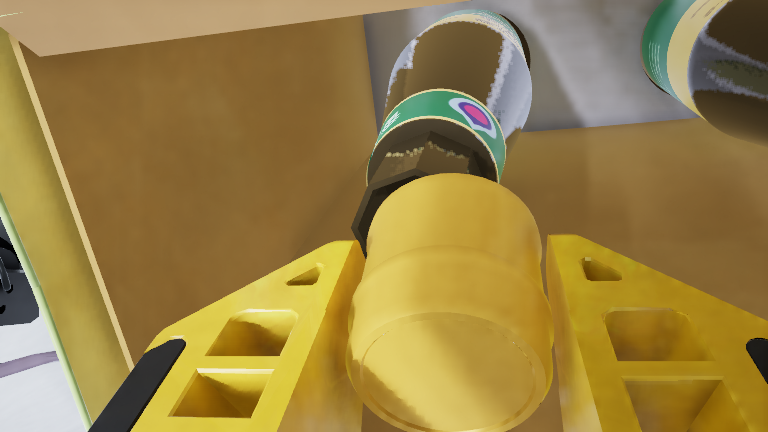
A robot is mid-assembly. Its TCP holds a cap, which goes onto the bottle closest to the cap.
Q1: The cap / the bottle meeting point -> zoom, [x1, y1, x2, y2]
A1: [220, 2, 650, 432]
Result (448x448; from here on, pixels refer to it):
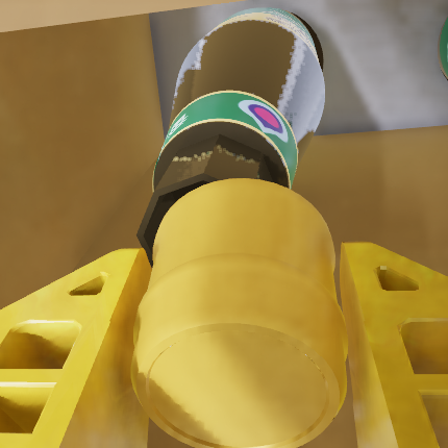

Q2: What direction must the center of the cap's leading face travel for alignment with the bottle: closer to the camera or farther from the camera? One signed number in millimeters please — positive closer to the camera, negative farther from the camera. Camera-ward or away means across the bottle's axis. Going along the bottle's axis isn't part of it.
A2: -2.8

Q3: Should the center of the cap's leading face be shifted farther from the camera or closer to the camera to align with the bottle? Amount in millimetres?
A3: farther, 2.8 mm

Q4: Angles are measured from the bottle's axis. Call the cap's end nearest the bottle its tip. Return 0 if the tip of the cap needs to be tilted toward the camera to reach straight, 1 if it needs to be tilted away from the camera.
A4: 1

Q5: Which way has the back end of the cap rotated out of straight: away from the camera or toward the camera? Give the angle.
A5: Away from the camera, 12°

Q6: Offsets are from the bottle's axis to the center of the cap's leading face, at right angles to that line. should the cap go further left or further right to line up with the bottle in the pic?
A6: further left

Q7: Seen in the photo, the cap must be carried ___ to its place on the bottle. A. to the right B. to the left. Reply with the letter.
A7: B

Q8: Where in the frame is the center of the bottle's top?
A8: (203, 239)

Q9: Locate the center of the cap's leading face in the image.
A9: (242, 253)

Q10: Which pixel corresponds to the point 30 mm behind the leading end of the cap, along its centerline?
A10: (236, 375)

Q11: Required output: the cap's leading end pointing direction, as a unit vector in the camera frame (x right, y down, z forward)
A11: [0.12, -0.58, 0.81]

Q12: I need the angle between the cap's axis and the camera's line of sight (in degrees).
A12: 38 degrees

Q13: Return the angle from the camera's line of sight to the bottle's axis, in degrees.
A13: 25 degrees

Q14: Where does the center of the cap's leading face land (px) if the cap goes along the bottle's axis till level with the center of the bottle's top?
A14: (245, 237)
